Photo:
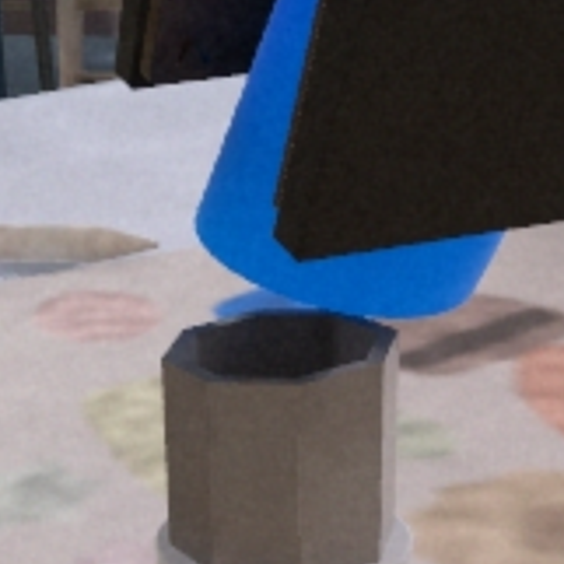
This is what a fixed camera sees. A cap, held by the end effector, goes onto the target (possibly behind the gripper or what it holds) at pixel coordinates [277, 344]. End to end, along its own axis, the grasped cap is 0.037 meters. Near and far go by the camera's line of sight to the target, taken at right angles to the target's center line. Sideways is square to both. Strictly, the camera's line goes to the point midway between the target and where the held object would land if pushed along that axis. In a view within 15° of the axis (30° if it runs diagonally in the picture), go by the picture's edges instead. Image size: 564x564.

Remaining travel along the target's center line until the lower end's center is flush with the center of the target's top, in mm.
5 mm
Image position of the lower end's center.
(329, 251)
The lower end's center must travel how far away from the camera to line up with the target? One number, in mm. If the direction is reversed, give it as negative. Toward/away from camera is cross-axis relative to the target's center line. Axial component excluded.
-11
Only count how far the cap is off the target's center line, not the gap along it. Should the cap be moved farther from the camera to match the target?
No
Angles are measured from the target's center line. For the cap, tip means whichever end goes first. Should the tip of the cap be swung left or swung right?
It should be swung right.
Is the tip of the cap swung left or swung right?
It's swung left.
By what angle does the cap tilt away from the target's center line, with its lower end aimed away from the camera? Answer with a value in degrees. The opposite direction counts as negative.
+7
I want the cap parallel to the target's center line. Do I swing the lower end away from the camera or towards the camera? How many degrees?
Towards, 7°
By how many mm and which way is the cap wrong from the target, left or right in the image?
4 mm right
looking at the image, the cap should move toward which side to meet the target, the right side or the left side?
the left side
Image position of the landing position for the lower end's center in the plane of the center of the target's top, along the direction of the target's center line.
(329, 300)
